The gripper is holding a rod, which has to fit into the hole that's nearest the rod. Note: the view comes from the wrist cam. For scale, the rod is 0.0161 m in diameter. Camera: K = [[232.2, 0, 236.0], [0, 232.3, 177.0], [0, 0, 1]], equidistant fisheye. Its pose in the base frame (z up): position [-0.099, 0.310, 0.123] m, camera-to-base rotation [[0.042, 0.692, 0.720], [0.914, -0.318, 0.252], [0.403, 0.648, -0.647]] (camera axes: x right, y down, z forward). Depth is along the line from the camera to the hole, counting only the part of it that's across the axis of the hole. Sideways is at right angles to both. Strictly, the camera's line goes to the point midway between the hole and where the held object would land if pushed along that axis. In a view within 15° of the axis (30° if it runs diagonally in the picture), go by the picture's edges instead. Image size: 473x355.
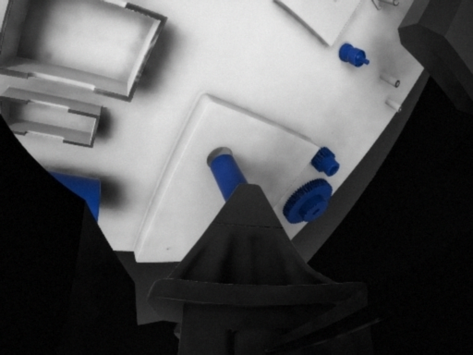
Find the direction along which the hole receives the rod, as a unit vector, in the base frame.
[0.00, 0.00, -1.00]
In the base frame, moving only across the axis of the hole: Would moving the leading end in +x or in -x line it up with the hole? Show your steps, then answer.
Move right ≈ 0.4 mm, along [-0.30, 0.95, 0.00]
Move away from the camera ≈ -2.8 mm, along [0.95, 0.30, 0.00]
x: 0.4 × -0.3 + -2.8 × 0.95 = -2.8 mm
Answer: -x
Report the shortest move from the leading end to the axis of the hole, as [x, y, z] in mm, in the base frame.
[-2.8, -0.5, 0.0]
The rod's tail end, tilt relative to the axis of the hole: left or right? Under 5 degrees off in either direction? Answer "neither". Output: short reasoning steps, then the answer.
Leading end at (222, 163)
20 mm back along its center line: (234, 186)
If it were straight, that would be at (235, 185)
The difference has a component of 1.6 px left
At about 1.79 px/mm, that's 1.6 / 1.79 = 0.9 mm
Its tail end leans asin(0.9 / 20) = 3° that way, so its leading end points right
Answer: neither
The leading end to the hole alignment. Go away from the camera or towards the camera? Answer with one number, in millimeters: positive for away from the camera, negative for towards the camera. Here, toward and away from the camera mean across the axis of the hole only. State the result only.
-2.8
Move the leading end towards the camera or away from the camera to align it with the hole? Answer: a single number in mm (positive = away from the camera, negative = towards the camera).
-2.8
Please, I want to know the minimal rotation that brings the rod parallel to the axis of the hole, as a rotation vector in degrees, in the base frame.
[-2, -1, 0]
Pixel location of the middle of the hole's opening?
(219, 158)
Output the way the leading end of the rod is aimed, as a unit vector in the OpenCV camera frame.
[-0.37, -0.68, 0.64]
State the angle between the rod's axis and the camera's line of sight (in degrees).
46
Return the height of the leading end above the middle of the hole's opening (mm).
2.3
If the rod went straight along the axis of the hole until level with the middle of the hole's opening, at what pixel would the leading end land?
(221, 161)
